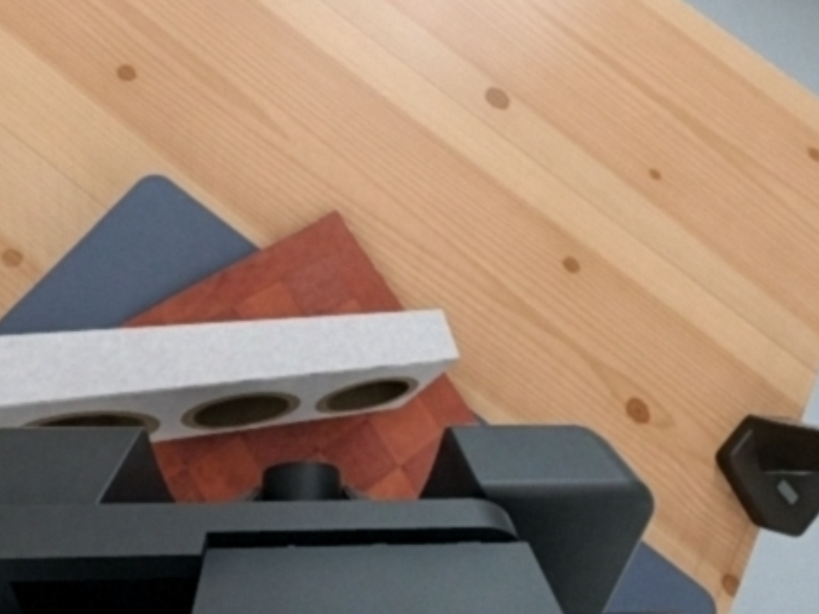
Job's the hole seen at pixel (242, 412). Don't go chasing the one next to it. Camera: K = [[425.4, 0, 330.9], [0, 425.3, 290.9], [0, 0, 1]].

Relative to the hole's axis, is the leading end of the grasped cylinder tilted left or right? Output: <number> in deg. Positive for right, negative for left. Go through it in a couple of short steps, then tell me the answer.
Leading end at (302, 473)
10 mm back along its center line: (301, 503)
If it were straight, that would be at (306, 503)
The difference has a component of 5.2 px left
At about 2.89 px/mm, that's 5.2 / 2.89 = 1.8 mm
Its rear end leans asin(1.8 / 10) = 10° that way, so its leading end points right
Answer: 10

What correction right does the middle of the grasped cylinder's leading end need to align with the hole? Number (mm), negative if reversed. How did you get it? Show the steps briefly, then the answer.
Leading end at (302, 473), hole at (242, 412)
Gap along the axis ≈ 23.2 mm
Pushed straight in, it lands at (292, 410)
Its miss has a component of 49.6 px right
Scale that way ≈ 2.7 px/mm
Offset = 49.6 / 2.7 = 18.4 mm
Answer: -18.4

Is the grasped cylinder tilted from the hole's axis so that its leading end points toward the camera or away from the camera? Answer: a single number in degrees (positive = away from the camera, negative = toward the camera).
8
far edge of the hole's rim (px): (246, 424)
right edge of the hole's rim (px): (289, 404)
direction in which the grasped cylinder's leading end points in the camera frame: [-0.03, -0.78, 0.63]
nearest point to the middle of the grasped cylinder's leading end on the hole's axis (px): (249, 480)
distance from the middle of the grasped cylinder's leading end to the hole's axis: 20.2 mm
